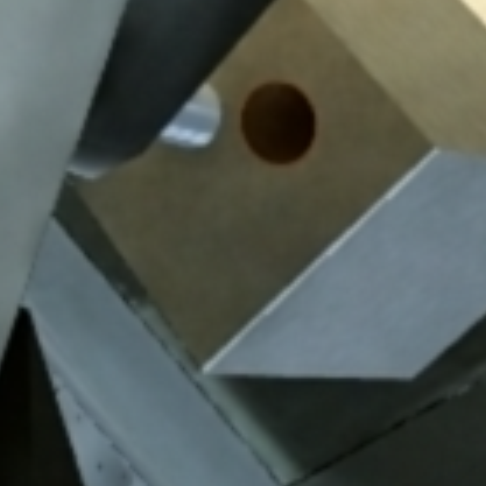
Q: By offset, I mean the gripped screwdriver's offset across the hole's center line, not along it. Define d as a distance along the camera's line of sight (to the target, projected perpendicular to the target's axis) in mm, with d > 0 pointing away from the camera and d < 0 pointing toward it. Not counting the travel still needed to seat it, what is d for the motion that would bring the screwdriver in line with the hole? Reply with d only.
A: 2
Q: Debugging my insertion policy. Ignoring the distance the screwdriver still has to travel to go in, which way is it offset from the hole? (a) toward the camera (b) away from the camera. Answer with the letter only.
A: a
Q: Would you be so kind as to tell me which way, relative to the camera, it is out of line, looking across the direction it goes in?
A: Toward the camera
